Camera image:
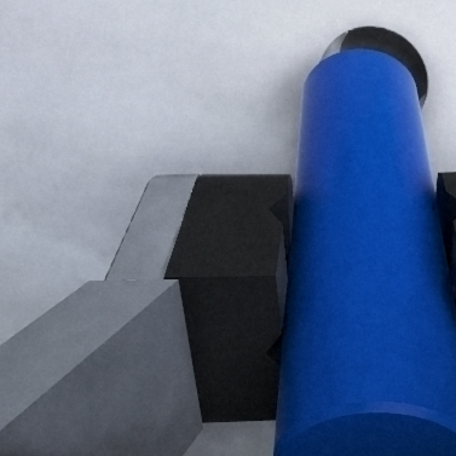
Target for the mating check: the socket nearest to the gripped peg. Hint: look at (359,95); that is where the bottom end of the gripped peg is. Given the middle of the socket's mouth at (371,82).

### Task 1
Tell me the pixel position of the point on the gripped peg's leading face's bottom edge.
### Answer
(358,140)

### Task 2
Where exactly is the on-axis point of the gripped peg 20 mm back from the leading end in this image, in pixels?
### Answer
(364,198)

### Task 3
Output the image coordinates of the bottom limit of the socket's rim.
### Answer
(370,135)

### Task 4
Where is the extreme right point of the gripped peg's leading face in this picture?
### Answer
(416,92)

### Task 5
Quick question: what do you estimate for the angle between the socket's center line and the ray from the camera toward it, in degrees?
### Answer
18.1

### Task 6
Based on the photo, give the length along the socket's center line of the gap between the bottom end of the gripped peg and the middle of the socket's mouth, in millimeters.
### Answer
7.9

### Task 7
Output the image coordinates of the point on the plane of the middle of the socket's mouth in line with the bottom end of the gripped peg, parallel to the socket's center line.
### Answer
(370,82)

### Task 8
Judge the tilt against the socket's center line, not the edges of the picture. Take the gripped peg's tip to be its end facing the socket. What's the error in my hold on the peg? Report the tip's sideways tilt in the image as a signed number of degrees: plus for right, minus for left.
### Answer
-13.2°

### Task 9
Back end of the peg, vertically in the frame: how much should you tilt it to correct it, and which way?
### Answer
19.8°, up

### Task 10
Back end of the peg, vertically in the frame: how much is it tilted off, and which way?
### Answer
19.8°, down
